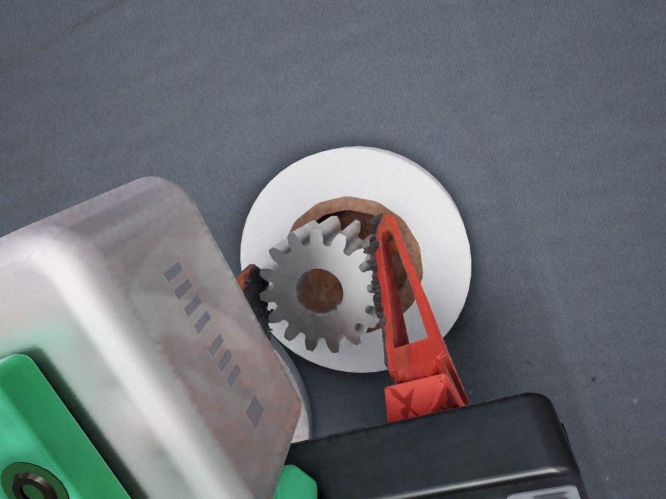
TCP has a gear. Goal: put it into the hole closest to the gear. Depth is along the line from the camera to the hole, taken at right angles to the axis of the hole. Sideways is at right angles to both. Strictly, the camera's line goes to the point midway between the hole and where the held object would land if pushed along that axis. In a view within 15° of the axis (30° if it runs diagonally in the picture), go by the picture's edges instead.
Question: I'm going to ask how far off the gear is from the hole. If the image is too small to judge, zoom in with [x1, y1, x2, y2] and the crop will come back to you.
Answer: [240, 110, 450, 320]
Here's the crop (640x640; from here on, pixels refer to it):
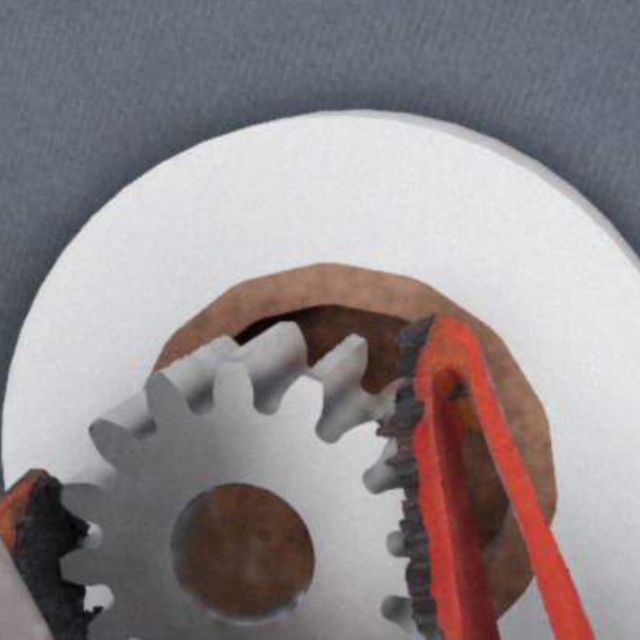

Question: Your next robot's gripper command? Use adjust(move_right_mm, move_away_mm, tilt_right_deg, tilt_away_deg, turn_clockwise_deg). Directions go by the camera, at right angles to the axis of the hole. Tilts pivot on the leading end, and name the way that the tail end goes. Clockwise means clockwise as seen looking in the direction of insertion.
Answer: adjust(3.5, 3.1, 3, 1, 0)
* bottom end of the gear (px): x=295, y=493
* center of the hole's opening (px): x=336, y=479
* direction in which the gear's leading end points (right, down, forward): [0.23, -0.22, 0.95]
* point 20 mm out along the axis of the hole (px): x=309, y=525
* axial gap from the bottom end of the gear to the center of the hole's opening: 21.2 mm
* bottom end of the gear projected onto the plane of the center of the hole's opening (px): x=325, y=447
